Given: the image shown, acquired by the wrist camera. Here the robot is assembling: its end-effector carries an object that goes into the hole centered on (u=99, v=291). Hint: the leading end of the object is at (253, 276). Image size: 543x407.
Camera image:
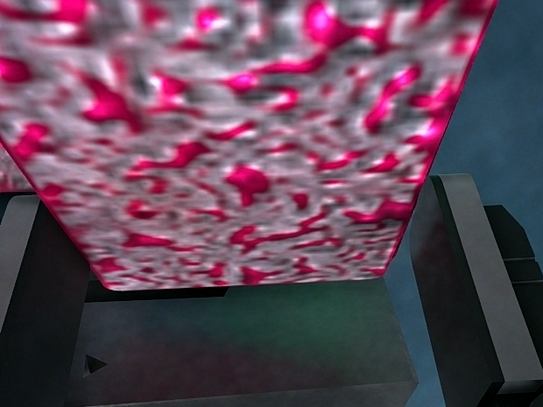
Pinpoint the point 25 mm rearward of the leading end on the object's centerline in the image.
(247, 222)

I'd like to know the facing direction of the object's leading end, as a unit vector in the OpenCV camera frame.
[0.01, 0.49, 0.87]

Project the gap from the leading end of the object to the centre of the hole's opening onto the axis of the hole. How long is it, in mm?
13.1 mm

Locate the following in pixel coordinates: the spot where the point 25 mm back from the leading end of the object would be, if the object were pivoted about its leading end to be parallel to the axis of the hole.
(267, 194)

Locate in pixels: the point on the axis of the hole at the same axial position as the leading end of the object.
(93, 254)

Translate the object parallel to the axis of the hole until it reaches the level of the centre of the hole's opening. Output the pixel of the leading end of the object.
(248, 311)

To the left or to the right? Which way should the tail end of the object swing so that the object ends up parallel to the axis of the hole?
right

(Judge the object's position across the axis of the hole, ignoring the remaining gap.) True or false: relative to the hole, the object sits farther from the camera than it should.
False

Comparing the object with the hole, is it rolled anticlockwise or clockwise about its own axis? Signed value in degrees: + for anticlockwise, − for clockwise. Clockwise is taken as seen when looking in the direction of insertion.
-5

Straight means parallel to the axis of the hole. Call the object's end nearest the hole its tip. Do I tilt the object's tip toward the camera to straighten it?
Yes.

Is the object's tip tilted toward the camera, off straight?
No.
